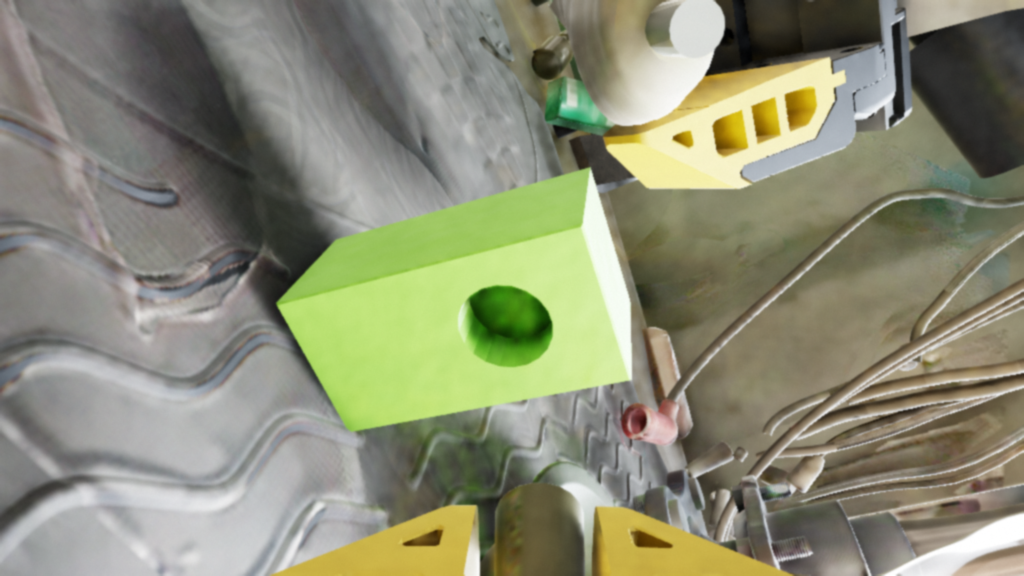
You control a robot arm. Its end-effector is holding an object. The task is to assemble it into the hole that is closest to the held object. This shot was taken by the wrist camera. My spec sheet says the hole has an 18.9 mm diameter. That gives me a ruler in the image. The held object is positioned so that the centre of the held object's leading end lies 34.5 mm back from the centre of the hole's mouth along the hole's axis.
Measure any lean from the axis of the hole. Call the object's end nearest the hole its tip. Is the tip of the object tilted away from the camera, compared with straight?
Yes

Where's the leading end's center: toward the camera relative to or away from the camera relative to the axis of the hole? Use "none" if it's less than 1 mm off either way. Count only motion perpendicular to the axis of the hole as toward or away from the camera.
away

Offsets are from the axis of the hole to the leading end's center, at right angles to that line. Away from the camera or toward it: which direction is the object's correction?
Toward the camera.

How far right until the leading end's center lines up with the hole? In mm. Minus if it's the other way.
-13

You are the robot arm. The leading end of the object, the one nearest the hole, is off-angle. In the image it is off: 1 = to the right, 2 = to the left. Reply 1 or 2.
2

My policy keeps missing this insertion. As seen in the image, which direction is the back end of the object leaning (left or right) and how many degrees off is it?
Right, 6 degrees

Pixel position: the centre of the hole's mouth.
[505, 327]

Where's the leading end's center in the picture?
[539, 514]

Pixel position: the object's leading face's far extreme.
[531, 545]

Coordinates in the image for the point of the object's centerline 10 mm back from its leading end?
[539, 567]

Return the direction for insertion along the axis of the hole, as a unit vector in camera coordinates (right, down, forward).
[0.15, -0.47, 0.87]

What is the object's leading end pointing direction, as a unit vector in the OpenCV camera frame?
[0.03, -0.44, 0.89]

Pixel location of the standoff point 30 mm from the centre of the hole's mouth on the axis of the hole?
[474, 428]

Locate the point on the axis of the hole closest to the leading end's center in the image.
[469, 448]
